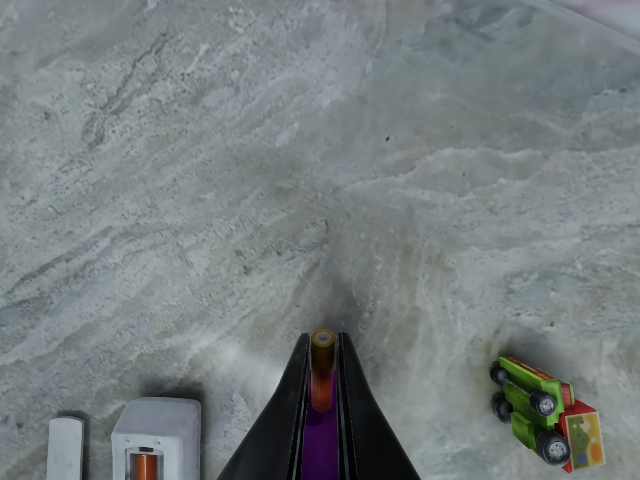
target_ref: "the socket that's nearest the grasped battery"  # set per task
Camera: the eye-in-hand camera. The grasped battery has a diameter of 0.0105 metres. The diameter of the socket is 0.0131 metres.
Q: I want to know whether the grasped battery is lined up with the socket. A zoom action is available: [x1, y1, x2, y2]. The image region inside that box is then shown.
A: [250, 310, 400, 460]
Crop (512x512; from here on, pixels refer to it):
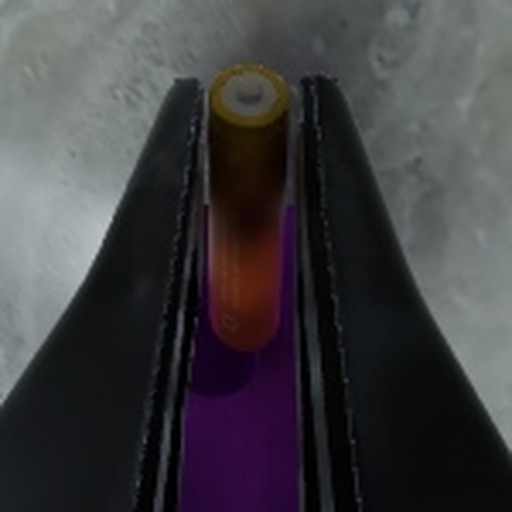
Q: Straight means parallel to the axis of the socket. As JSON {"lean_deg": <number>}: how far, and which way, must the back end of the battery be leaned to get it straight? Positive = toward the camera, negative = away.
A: {"lean_deg": -7}
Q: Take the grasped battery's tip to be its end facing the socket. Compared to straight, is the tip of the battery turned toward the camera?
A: No
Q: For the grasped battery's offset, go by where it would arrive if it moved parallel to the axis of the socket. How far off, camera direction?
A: 3.0 mm too far from the camera.
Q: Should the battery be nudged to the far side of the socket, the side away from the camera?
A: No
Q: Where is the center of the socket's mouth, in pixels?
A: (215, 347)
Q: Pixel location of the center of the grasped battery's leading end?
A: (244, 315)
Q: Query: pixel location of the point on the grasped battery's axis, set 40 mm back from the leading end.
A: (249, 110)
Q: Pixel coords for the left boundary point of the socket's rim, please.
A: (171, 346)
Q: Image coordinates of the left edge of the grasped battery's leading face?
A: (209, 314)
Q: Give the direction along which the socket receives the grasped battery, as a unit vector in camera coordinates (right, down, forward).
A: [-0.02, 0.97, 0.24]
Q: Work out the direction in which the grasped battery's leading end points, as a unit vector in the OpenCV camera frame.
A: [-0.01, 0.94, 0.35]
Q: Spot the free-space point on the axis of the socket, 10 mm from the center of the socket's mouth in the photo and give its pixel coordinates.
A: (216, 293)
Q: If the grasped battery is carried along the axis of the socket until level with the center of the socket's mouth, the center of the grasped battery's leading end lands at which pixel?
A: (244, 327)
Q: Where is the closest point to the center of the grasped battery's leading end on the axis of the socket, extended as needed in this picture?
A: (215, 335)
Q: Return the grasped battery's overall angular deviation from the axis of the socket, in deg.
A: 7°
